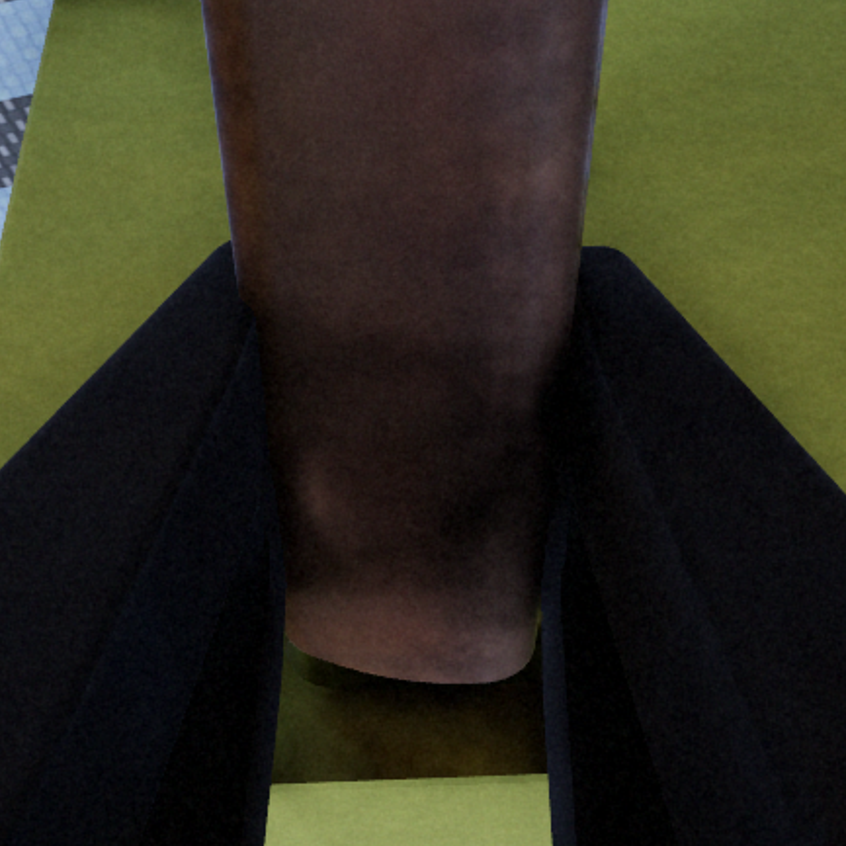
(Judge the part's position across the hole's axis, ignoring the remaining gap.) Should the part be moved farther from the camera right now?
Yes
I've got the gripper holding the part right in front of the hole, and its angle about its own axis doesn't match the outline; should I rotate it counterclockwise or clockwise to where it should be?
Rotate it 11° counterclockwise.
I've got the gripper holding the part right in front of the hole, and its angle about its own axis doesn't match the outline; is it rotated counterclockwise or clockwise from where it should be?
It's rotated 11° clockwise from where it should be.
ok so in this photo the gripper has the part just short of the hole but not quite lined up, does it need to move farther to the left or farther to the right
farther to the right
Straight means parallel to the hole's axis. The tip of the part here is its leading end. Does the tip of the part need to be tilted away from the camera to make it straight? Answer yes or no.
yes
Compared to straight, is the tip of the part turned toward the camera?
Yes
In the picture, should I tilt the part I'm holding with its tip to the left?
No
